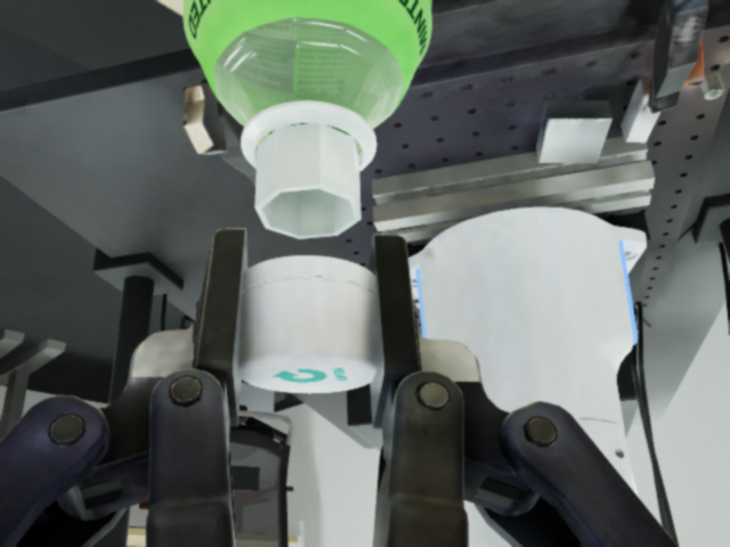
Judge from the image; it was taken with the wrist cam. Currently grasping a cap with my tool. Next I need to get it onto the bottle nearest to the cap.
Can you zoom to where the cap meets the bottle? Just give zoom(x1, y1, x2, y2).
zoom(210, 80, 500, 370)
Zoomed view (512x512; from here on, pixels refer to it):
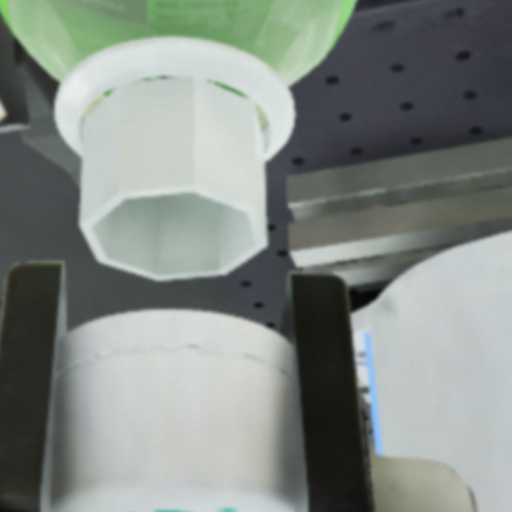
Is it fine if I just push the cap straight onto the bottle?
No. Shift the cap 2.4 mm away from the viewer. Then guide it straight on.
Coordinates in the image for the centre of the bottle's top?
(174, 236)
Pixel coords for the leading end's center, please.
(176, 359)
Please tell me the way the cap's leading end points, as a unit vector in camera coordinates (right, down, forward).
[-0.02, -0.91, 0.41]
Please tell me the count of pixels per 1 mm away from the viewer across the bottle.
3.9
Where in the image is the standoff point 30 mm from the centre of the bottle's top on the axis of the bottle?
(174, 452)
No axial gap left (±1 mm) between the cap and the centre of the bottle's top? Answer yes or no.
no
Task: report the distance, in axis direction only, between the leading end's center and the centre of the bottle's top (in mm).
18.8
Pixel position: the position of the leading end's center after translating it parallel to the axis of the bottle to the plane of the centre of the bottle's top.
(176, 226)
